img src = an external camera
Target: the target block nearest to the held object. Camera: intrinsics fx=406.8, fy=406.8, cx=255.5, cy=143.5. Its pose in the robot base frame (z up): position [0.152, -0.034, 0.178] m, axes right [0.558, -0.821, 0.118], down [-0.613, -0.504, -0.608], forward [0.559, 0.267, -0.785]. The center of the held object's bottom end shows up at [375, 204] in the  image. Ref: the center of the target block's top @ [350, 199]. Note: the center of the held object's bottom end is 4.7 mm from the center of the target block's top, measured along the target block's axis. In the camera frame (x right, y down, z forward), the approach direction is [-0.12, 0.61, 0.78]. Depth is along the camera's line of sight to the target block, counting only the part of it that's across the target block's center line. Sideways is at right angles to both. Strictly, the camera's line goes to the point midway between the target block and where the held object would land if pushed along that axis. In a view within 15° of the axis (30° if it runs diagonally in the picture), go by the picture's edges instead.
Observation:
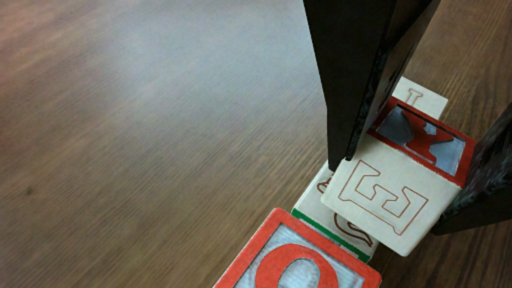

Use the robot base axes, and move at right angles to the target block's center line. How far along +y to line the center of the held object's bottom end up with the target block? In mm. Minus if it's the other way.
7.4
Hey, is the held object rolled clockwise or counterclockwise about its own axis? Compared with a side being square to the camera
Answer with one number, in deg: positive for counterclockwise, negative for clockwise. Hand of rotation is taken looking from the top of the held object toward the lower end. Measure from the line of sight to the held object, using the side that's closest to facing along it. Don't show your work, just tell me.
2
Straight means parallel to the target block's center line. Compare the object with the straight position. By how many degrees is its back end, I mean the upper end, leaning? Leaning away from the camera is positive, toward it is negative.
+16°
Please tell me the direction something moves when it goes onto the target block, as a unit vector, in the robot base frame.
[0.00, 0.00, -1.00]
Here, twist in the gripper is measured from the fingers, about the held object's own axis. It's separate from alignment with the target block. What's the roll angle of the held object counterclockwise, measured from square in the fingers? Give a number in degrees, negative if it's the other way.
-1
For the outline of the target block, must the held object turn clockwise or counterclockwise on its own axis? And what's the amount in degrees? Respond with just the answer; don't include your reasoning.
counterclockwise, 1°
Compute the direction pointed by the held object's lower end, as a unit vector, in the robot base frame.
[-0.28, 0.01, -0.96]
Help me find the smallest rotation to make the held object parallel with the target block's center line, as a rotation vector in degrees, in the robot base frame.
[0, -16, 0]
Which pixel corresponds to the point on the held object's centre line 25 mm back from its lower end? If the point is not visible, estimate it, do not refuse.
[413, 148]
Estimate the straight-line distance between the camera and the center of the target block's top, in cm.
14.5 cm
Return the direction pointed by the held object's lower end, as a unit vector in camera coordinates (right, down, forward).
[-0.27, 0.75, 0.60]
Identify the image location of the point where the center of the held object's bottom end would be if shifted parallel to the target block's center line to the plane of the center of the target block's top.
[370, 211]
